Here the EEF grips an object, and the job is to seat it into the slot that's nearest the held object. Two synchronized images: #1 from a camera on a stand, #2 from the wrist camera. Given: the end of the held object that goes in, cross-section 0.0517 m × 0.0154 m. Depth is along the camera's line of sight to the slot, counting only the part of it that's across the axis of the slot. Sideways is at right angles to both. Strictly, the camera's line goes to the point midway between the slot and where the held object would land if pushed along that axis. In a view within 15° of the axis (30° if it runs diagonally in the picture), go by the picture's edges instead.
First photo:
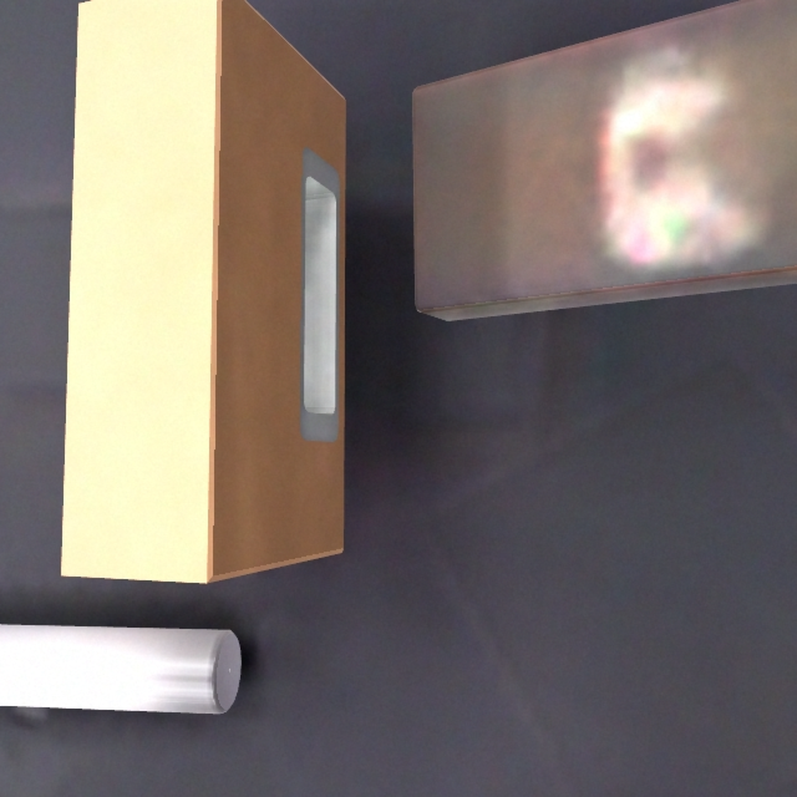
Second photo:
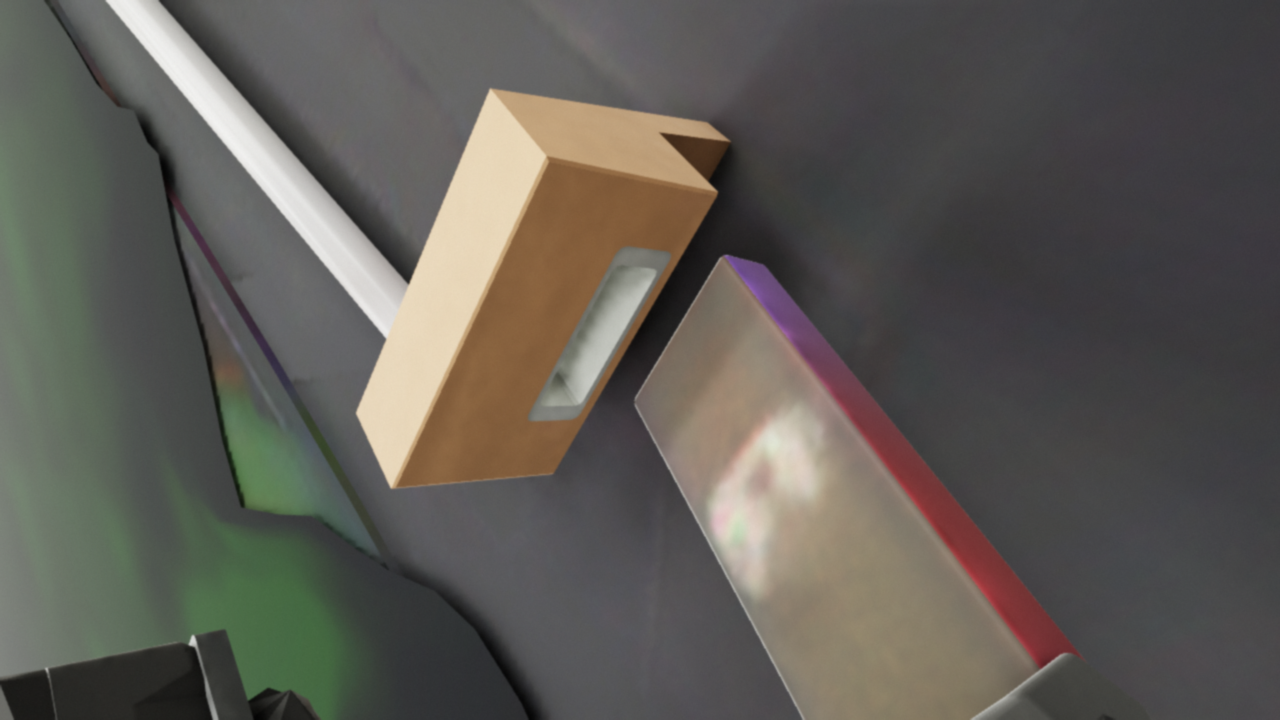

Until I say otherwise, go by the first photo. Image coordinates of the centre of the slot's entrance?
(320, 297)

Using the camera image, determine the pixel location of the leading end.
(426, 206)

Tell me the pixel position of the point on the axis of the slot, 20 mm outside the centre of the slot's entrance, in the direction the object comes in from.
(404, 291)

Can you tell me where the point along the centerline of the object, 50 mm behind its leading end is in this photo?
(645, 166)

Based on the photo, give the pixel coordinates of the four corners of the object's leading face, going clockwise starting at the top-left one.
(409, 86), (440, 110), (442, 321), (410, 311)

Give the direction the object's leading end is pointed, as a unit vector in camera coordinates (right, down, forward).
[-0.86, 0.05, 0.51]

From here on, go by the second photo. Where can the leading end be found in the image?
(695, 333)

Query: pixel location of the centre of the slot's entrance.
(596, 339)

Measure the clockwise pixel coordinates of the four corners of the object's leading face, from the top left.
(721, 250), (765, 262), (672, 405), (630, 399)

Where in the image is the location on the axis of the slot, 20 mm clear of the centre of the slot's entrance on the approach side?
(631, 386)

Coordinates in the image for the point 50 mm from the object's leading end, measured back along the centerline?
(782, 468)

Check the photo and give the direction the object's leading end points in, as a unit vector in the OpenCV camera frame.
[-0.36, -0.64, 0.68]

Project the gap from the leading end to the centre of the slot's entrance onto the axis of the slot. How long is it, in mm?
22.1 mm

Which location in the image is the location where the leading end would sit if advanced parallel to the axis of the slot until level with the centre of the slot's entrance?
(653, 283)

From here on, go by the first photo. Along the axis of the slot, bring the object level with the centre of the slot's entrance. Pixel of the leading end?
(337, 216)

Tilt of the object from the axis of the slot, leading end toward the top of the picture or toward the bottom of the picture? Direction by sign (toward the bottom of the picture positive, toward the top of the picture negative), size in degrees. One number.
3

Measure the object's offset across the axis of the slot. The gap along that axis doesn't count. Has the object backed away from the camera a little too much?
Yes

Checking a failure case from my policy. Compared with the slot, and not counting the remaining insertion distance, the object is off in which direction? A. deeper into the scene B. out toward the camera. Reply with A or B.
A

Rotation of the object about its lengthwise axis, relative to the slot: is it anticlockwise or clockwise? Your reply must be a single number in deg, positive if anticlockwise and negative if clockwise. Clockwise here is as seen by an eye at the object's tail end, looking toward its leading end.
0

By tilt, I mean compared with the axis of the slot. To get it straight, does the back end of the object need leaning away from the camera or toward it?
Away from the camera

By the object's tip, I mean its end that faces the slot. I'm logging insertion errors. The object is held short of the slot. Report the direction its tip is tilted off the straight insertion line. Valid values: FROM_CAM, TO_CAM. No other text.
FROM_CAM

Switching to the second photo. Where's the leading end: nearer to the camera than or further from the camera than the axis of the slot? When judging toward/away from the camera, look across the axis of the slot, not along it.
Nearer

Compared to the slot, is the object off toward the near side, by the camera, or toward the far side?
Toward the near side, 4.4 mm.

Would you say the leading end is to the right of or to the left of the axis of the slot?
Right

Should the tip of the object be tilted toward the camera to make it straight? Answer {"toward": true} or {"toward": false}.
{"toward": true}

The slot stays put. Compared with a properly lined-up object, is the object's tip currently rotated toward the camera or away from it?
The tip is rotated 9° away from the camera.
